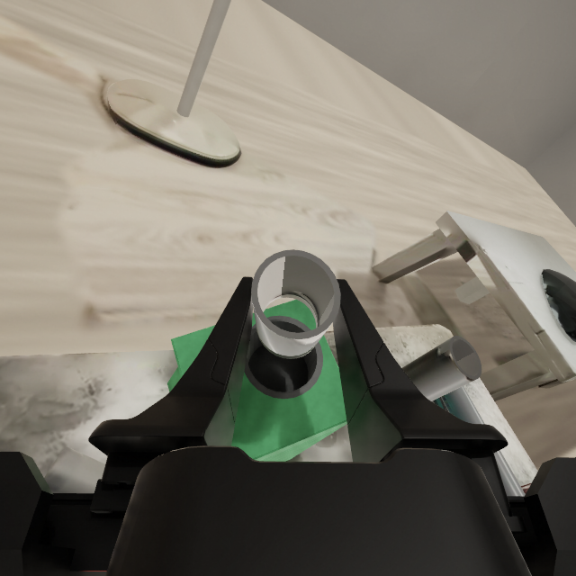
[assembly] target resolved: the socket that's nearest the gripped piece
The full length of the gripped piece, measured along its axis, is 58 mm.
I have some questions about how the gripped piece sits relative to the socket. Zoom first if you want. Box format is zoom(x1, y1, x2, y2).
zoom(170, 170, 440, 440)
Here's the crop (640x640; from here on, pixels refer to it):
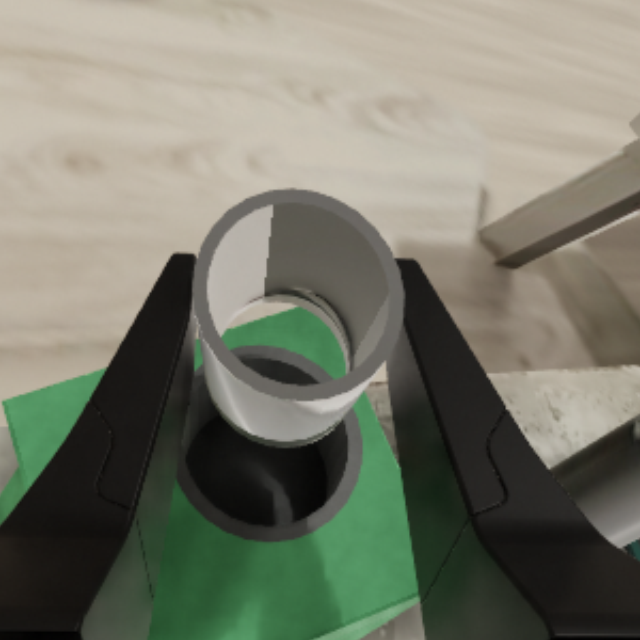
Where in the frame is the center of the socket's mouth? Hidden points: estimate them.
(264, 438)
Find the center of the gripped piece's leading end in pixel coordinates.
(280, 368)
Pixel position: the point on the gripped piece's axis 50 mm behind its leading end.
(294, 304)
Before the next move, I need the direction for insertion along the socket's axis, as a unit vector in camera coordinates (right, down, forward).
[-0.09, 0.45, 0.89]
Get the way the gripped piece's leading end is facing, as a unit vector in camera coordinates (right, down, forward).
[-0.05, 0.30, 0.95]
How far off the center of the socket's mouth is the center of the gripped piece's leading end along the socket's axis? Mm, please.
16 mm
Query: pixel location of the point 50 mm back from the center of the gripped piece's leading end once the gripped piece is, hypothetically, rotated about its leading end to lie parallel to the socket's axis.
(307, 258)
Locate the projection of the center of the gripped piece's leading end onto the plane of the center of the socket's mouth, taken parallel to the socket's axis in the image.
(274, 393)
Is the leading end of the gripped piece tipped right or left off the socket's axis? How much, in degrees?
0 degrees
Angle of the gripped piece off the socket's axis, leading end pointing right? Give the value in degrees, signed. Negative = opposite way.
0
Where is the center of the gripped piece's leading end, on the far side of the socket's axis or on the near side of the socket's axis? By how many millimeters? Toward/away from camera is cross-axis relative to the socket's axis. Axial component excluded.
Far side, 11 mm
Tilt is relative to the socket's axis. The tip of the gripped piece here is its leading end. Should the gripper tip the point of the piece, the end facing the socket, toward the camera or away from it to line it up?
Toward the camera
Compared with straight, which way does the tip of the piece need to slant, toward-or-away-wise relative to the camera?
Toward the camera
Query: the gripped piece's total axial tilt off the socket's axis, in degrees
10 degrees
